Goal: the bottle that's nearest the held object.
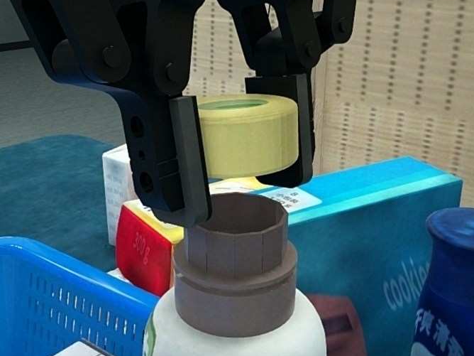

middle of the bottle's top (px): (235, 212)
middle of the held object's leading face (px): (234, 160)
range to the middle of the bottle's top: 19.5 cm
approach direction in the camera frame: [0.00, 0.93, 0.37]
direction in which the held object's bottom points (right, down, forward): [0.06, 0.95, 0.31]
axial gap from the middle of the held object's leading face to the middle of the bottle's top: 17.8 mm
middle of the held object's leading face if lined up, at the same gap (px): (235, 161)
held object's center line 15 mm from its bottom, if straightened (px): (235, 114)
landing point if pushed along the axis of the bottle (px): (234, 211)
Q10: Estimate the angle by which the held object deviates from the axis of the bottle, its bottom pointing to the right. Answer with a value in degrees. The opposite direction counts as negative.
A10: 3
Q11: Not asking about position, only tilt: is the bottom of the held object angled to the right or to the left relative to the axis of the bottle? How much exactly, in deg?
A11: right, 3°
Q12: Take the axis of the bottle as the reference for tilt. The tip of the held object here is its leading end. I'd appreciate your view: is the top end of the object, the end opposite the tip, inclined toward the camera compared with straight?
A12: No
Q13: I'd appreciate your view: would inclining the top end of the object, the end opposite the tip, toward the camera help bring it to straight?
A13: Yes
